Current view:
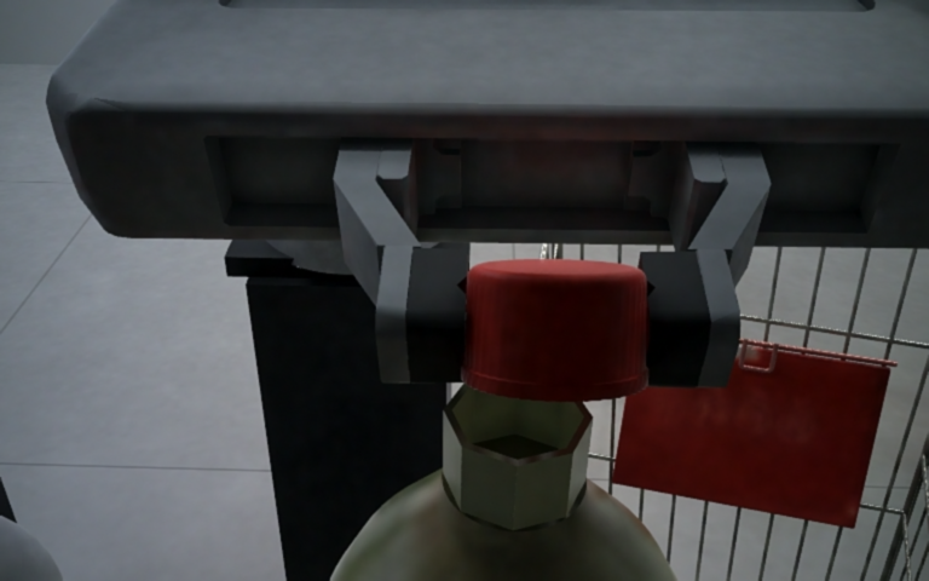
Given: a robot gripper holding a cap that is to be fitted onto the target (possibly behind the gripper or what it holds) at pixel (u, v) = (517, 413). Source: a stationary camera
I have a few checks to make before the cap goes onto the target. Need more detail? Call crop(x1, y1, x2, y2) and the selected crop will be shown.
crop(440, 250, 760, 570)
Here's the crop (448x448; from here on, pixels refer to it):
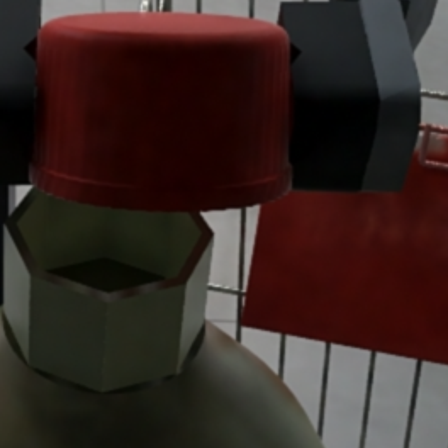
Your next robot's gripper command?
Swing the cap's back end 3° right and 26° towards the camera, pivoting on its bottom. Move the cap 5.7 mm left. Then slide it straight on.
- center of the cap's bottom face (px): [159, 181]
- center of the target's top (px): [107, 227]
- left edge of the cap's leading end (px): [29, 176]
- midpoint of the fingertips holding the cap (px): [161, 164]
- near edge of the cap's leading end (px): [156, 212]
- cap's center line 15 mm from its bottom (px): [162, 55]
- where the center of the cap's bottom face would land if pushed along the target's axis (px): [155, 227]
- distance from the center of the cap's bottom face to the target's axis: 5.8 mm
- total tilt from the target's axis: 26°
